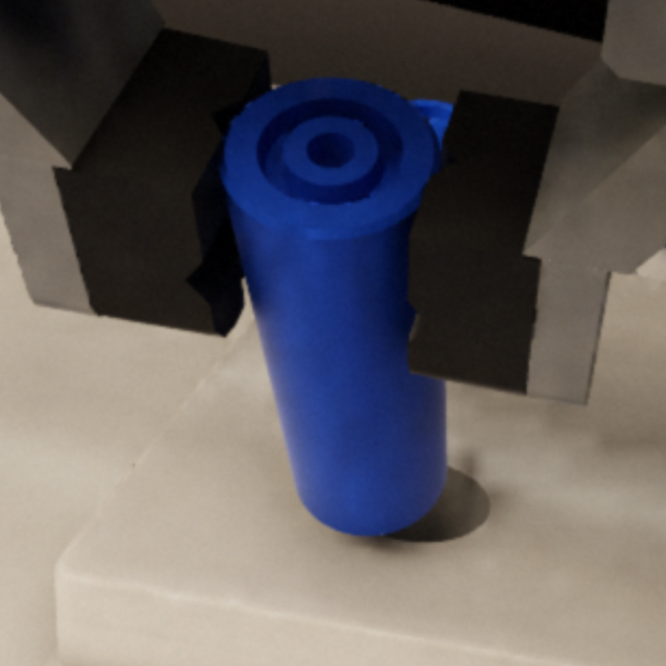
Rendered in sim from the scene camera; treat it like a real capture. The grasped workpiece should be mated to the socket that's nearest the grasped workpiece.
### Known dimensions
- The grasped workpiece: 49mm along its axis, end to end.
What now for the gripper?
Tilt the grasped workpiece's back end 5° to the right and 29° further from the camera, pivoting on its lower end. Move the grasped workpiece 5.2 mm to the right and 6.2 mm further from the camera. Then push it straight in.

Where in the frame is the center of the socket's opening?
(416, 498)

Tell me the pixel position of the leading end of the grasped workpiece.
(371, 470)

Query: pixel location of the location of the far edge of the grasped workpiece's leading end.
(375, 406)

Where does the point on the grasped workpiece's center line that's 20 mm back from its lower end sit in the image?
(358, 367)

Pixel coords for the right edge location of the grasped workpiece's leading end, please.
(447, 474)

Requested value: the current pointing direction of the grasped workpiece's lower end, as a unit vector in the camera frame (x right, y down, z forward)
[-0.13, 0.52, 0.85]

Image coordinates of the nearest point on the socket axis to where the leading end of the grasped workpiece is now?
(423, 445)

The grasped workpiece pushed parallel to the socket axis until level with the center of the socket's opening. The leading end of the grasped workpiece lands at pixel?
(366, 524)
